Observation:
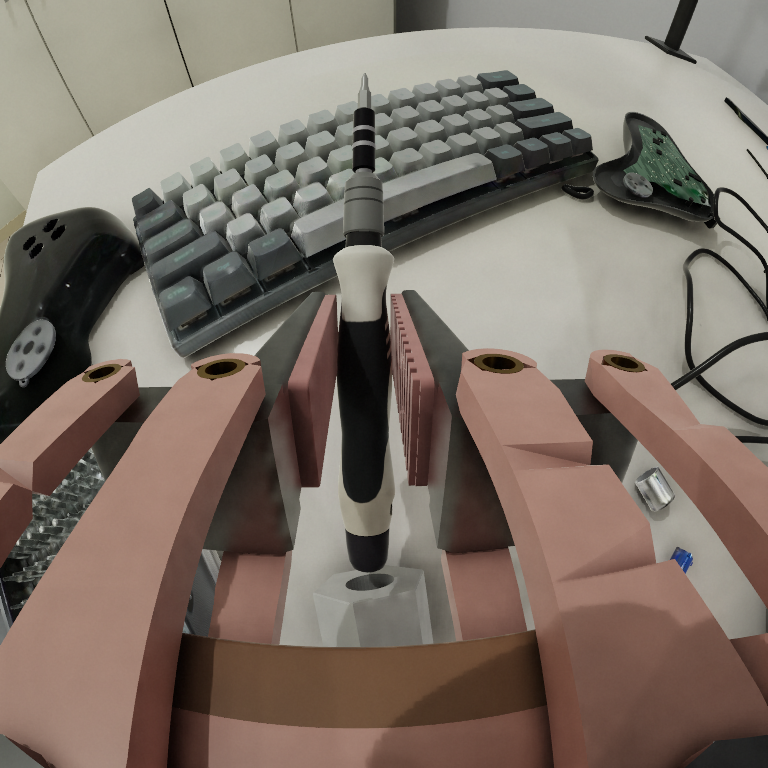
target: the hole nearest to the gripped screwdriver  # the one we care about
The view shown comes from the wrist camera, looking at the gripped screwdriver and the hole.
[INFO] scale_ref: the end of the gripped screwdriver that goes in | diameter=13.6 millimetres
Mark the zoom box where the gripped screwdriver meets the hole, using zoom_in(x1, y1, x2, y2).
zoom_in(280, 400, 480, 600)
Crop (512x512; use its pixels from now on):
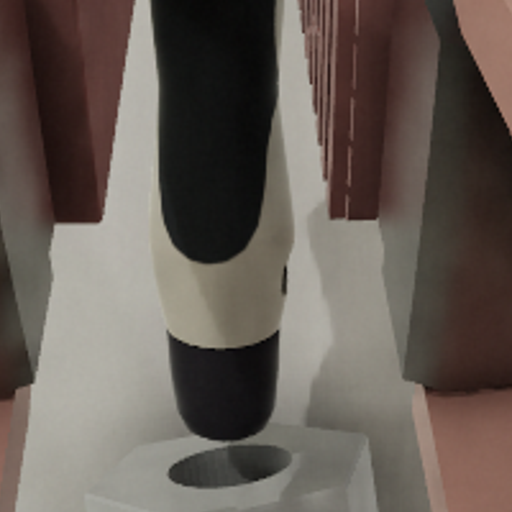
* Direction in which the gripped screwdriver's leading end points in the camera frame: [0.01, 0.99, 0.11]
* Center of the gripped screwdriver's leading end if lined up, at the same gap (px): (223, 423)
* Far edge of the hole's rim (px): (226, 446)
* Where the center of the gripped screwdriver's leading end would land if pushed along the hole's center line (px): (232, 469)
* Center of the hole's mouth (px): (229, 465)

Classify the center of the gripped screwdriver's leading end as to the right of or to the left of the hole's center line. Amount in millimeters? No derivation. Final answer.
0 mm
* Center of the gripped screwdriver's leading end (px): (226, 427)
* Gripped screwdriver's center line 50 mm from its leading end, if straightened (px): (168, 26)

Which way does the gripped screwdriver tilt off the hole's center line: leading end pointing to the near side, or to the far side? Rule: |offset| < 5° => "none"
Far side

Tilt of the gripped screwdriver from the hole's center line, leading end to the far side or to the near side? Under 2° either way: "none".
Far side

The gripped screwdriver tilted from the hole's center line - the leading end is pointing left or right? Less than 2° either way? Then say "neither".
Left
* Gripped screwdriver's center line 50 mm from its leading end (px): (217, 27)

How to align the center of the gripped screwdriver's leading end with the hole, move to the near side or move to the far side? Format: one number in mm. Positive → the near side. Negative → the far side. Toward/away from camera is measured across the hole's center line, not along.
-2

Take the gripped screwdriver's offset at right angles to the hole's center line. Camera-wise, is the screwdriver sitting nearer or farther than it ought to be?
nearer
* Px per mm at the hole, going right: 8.0
